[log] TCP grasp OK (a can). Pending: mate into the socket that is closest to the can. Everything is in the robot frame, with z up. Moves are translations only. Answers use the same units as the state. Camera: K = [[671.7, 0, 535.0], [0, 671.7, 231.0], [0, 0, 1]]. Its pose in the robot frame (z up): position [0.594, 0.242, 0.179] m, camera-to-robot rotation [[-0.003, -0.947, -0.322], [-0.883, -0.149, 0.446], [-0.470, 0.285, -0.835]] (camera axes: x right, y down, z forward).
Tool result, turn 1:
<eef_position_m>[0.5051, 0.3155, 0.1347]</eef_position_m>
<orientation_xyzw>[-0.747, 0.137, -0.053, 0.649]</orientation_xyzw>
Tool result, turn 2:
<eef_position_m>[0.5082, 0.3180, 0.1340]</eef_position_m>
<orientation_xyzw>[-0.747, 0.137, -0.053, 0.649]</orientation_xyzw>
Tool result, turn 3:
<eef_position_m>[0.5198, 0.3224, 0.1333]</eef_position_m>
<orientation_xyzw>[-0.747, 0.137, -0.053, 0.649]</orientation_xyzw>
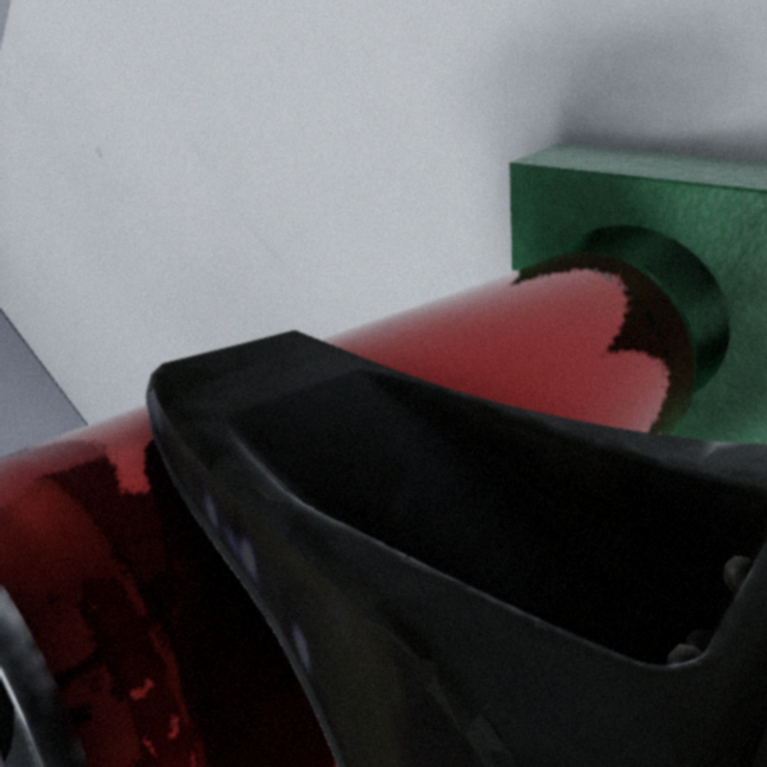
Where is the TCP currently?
[0.5198, 0.3224, 0.1333]

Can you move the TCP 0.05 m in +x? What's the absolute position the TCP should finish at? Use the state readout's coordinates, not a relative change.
[0.5698, 0.3224, 0.1333]

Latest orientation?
[-0.747, 0.137, -0.053, 0.649]

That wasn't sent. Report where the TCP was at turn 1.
[0.5051, 0.3155, 0.1347]

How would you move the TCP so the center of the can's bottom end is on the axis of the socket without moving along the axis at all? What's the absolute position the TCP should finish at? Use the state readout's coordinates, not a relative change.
[0.5199, 0.3224, 0.1333]
